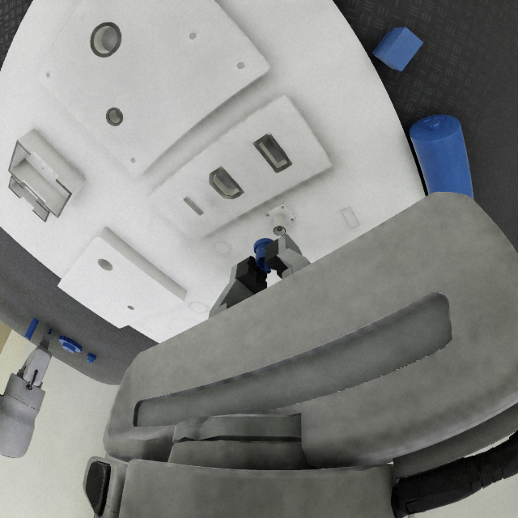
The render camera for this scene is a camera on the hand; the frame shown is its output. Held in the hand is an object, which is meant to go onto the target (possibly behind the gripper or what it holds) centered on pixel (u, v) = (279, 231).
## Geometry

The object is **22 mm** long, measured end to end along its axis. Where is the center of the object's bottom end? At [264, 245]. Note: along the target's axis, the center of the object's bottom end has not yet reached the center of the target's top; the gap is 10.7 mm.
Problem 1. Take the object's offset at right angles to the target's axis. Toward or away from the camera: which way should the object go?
Toward the camera

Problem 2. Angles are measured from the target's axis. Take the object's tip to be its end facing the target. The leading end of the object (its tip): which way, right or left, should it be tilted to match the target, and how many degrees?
Right, 9.1°

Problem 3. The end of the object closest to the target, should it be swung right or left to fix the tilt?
It should be swung right.
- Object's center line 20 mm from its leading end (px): [267, 269]
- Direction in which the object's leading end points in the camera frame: [-0.07, -0.72, 0.69]
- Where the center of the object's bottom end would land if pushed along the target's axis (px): [265, 235]
